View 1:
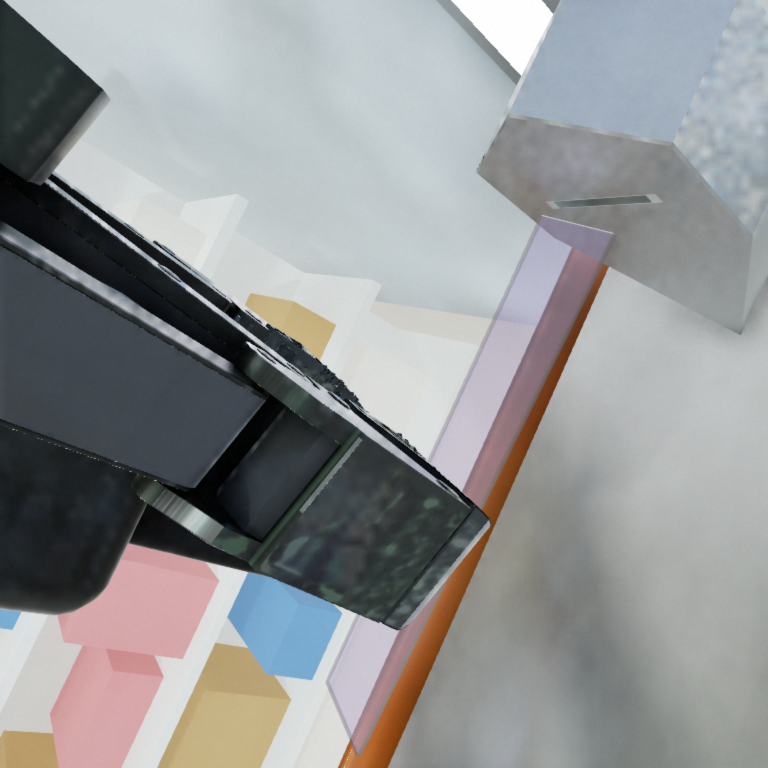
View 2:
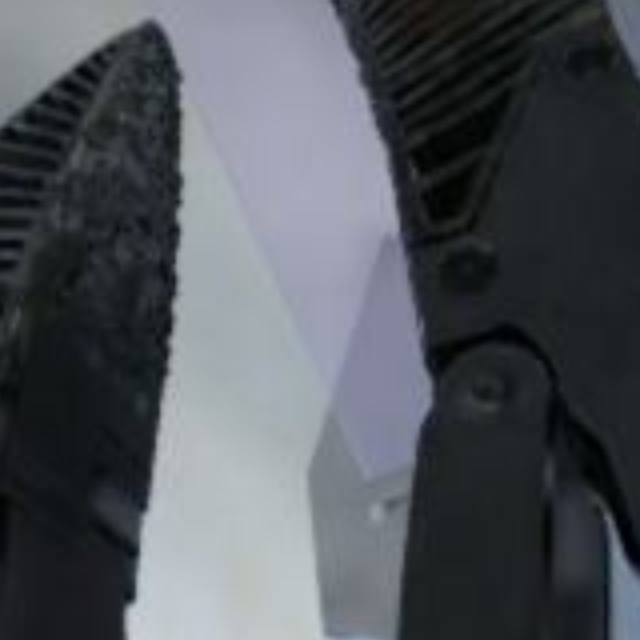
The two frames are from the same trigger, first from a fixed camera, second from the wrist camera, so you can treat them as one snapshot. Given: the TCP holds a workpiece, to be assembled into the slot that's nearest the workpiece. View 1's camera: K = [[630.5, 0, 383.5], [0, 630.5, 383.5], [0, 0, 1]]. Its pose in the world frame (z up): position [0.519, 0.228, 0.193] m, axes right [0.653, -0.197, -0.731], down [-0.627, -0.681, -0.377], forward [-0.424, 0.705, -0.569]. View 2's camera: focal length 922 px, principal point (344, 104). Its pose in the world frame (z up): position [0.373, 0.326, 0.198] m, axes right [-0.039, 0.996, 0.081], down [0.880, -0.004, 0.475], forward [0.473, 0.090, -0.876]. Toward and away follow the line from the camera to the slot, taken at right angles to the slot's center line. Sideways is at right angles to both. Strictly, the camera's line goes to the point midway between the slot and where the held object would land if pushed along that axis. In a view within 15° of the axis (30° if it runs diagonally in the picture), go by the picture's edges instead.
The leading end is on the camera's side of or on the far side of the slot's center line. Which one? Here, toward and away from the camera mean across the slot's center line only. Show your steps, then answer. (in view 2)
View 2: leading end at (441, 456), slot at (448, 474)
View 1: leading end at (576, 224), slot at (599, 202)
Let g be the gap along the axis, d the offset away from view 2's camera, and s the offset to the right in view 2
s ≈ 1.1 mm
In view 2 it looks 3.1 mm out along the axis: 0.68 g + 0.73 d = 3.1
In view 1 it looks -2.9 mm across the axis (right is positive): 0.93 d - 0.37 s = -2.9
Solving: g = 7.4 mm, d = -2.7 mm
Answer: Camera's side
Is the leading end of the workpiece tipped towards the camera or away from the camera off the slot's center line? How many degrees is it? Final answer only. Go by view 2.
5° towards
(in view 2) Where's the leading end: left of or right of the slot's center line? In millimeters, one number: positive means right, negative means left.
1.1
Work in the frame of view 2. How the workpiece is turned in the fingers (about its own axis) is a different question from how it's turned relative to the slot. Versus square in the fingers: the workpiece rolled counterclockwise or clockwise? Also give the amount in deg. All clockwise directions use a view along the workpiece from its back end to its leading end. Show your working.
Across its leading end, its midline runs from (369, 481) to (513, 430)
Square in the fingers, that would run from (369, 476) to (514, 435)
So it's rolled about 6° counterclockwise
Answer: 6° counterclockwise
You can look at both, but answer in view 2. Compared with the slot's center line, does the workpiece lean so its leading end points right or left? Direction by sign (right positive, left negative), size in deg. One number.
-15
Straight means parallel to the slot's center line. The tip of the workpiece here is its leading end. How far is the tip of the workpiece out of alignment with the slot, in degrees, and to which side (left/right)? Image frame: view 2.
15 degrees, left
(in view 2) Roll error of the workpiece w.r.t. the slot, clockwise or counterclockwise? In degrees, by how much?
1° counterclockwise
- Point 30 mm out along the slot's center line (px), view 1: (549, 308)
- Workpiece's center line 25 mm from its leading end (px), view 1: (533, 314)
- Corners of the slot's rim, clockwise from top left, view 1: (553, 201), (645, 195), (652, 202), (559, 207)
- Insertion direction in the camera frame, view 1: [0.43, -0.90, 0.05]
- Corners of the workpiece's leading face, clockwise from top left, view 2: (369, 478), (512, 427), (514, 433), (370, 484)
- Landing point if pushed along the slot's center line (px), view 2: (460, 478)
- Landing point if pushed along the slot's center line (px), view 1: (588, 198)
